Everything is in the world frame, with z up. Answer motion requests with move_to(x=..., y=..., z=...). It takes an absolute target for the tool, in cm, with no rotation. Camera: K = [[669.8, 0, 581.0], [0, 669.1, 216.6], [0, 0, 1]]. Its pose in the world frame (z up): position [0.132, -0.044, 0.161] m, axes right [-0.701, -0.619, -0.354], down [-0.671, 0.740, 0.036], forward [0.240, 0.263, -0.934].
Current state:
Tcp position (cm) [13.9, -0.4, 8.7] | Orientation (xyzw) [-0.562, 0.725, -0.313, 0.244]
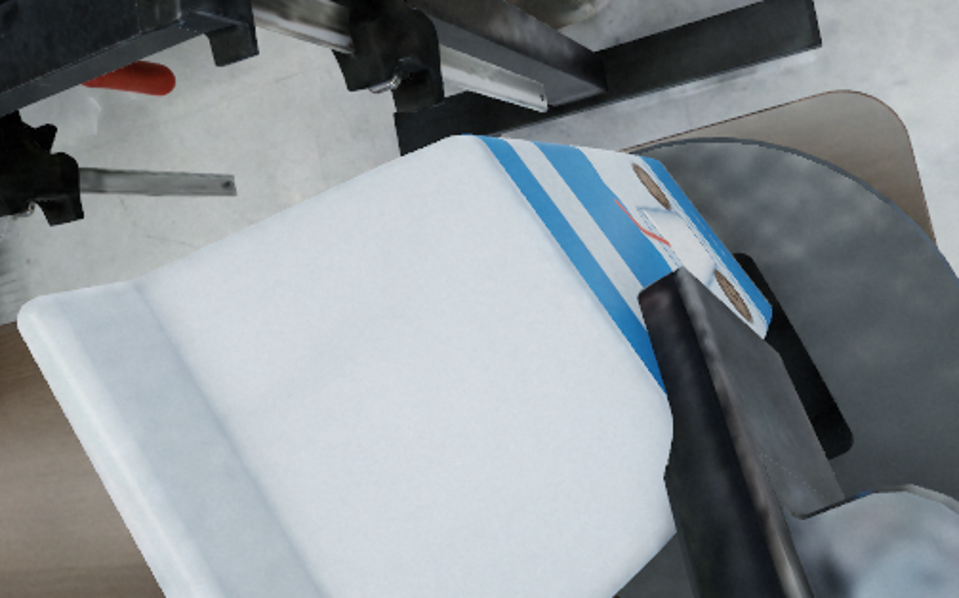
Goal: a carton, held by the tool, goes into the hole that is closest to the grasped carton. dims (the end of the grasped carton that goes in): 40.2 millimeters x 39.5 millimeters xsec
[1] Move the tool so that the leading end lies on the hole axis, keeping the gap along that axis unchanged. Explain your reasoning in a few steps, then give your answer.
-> Now at [13.9, -0.4, 8.7]
Move by [-2.3, 0.7, 0.0]
x: 13.9 - 2.3 = 11.6
y: -0.4 + 0.7 = 0.3
z: 8.7 + 0.0 = 8.7
Answer: move_to(x=11.6, y=0.3, z=8.7)
